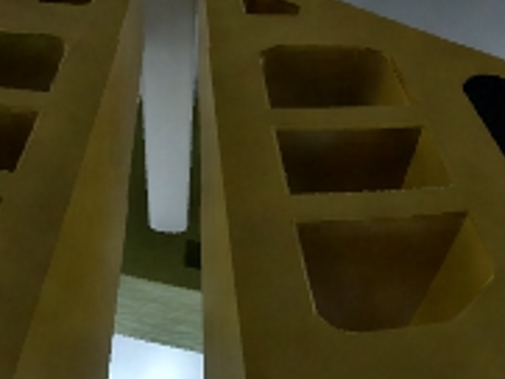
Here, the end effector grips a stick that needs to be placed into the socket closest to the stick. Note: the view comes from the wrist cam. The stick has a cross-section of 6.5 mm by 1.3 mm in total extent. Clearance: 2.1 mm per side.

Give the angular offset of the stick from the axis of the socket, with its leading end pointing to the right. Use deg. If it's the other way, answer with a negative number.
-0.3

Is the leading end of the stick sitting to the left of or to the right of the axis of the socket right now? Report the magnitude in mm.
left, 7.3 mm

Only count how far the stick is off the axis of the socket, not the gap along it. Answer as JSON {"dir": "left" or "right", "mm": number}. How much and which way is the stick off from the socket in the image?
{"dir": "left", "mm": 7.3}

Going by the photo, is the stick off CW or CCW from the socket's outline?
It's off 9.3° CCW.

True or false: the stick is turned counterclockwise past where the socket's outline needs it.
True

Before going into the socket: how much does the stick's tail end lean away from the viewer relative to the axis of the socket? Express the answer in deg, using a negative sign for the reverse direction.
-0.3

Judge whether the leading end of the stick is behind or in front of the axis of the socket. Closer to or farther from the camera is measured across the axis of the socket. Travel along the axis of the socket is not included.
behind
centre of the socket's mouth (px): (208, 257)
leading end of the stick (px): (168, 229)
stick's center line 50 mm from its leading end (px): (167, 104)
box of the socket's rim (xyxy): [176, 238, 240, 276]
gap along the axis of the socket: 7.1 mm
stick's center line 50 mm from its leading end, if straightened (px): (166, 102)
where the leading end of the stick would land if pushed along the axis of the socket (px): (168, 241)
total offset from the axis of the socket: 7.9 mm
